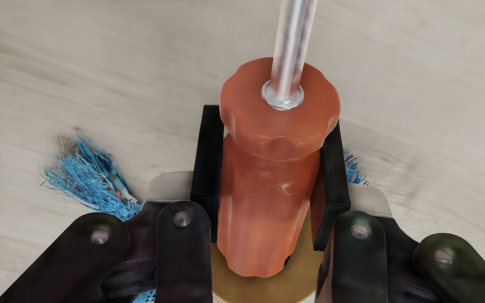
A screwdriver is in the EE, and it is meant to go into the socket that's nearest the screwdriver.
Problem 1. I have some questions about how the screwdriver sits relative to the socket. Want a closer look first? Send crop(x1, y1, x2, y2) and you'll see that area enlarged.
crop(90, 13, 380, 303)
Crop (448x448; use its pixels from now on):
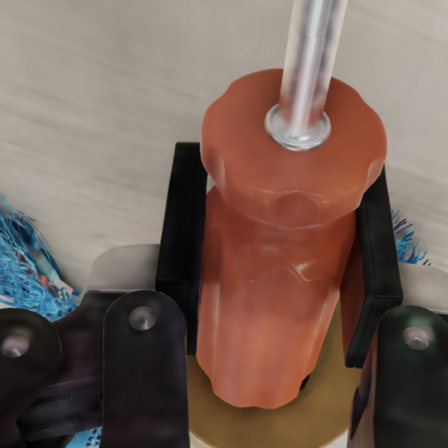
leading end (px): (255, 360)
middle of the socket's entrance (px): (266, 340)
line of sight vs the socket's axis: 14.0 degrees
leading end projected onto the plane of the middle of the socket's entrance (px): (254, 364)
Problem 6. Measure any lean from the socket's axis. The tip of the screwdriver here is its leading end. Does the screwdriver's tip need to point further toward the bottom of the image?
No
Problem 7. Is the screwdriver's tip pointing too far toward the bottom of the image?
Yes
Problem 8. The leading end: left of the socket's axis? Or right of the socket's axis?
left
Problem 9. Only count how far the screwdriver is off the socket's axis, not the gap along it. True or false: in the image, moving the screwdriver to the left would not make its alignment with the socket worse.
False
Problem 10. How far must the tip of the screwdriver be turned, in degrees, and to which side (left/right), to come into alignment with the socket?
2.0 degrees, right
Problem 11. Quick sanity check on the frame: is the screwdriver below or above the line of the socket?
Below
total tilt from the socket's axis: 13.3 degrees
